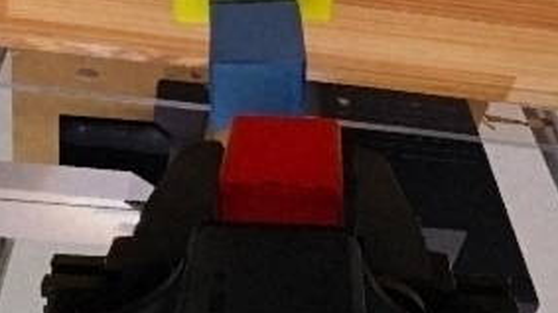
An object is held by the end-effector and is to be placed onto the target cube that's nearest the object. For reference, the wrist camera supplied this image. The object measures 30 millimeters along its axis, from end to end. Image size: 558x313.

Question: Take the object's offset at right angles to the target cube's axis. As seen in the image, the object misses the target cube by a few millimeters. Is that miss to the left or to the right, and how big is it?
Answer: To the right, 6.6 mm

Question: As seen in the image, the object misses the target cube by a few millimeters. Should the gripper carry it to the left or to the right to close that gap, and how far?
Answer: To the left, 6.6 mm

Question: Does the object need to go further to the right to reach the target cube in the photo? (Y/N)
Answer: N

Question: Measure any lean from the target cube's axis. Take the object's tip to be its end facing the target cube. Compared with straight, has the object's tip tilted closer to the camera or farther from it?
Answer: Farther from the camera.

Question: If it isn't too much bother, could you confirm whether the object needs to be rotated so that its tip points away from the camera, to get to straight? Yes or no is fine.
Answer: No

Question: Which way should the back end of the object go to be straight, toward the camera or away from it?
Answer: Away from the camera, by 12.7°.

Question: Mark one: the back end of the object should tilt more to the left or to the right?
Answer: right
